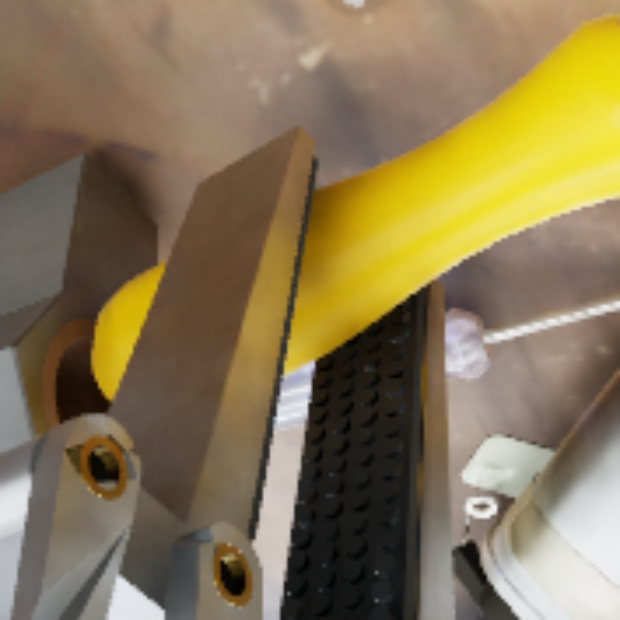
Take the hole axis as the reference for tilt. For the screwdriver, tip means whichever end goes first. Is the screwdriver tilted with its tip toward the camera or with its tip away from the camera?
It's tilted 7° with its tip away from the camera.
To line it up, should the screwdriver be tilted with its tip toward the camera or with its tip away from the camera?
Tilt it 7° with its tip toward the camera.
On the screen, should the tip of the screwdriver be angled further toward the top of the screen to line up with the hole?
Yes
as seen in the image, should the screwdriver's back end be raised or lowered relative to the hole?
it should be lowered.
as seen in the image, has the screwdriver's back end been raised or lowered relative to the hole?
it's been raised.
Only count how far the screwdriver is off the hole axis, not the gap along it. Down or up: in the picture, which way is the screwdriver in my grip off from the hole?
up
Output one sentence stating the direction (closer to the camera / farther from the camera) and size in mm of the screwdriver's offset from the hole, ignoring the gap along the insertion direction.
The screwdriver is 6.2 mm farther from the camera.
